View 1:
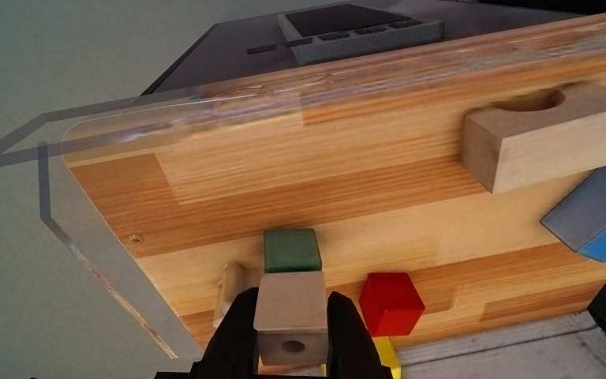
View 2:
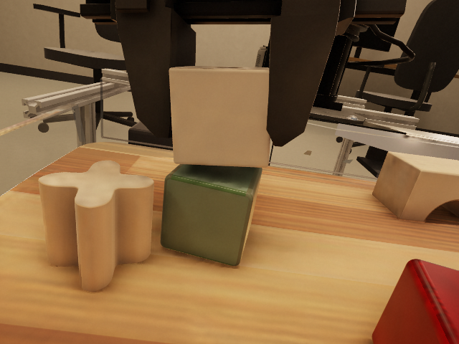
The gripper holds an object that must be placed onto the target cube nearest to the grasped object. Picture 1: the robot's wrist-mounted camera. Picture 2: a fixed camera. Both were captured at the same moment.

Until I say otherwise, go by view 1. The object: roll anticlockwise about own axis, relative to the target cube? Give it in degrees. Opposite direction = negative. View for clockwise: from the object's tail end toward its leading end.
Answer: 7.8

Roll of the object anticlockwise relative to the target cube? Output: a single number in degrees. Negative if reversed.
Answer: 7.8

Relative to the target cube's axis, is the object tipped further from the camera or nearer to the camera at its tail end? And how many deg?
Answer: nearer, 0.5 degrees

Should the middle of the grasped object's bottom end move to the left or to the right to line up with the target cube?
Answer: left

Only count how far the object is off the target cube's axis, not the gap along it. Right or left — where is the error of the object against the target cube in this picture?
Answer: Right

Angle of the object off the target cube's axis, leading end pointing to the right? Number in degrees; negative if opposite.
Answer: 7.6

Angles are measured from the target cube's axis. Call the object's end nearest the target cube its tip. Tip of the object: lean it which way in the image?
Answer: Left

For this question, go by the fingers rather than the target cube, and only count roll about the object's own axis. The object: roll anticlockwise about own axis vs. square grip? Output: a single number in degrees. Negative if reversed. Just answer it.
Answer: 7.2

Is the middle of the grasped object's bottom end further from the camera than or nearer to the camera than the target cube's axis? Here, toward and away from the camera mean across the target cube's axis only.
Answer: nearer

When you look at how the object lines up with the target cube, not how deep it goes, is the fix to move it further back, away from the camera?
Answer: Yes
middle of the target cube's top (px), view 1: [293, 286]
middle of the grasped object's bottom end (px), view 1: [295, 290]
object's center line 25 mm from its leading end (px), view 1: [293, 339]
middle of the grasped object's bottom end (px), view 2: [224, 152]
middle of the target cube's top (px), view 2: [219, 168]
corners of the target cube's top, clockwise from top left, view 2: [164, 174], [194, 149], [263, 164], [253, 194]
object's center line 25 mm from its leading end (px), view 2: [225, 80]
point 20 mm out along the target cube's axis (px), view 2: [227, 113]
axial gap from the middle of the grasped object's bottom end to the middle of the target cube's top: 5.1 mm
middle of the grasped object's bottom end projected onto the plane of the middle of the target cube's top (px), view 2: [222, 165]
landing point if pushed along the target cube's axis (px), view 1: [294, 282]
